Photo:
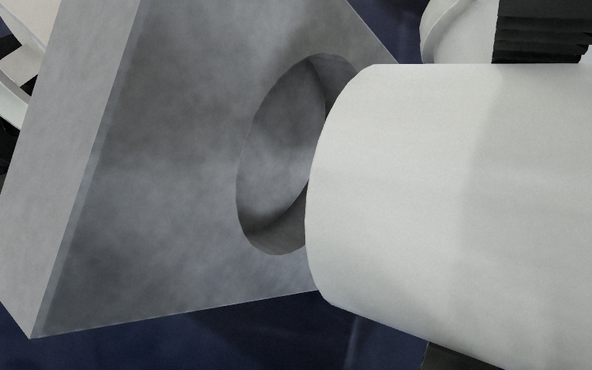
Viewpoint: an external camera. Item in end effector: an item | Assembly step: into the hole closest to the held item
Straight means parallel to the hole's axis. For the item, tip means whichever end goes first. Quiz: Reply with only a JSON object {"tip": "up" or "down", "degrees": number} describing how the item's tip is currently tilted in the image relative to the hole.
{"tip": "down", "degrees": 10}
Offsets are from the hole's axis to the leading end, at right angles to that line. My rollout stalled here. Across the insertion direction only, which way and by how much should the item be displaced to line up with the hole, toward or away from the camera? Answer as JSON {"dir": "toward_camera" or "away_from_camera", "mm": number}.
{"dir": "away_from_camera", "mm": 13.2}
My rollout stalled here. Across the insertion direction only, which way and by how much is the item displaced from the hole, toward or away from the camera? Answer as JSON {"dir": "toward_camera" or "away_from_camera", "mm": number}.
{"dir": "toward_camera", "mm": 13.2}
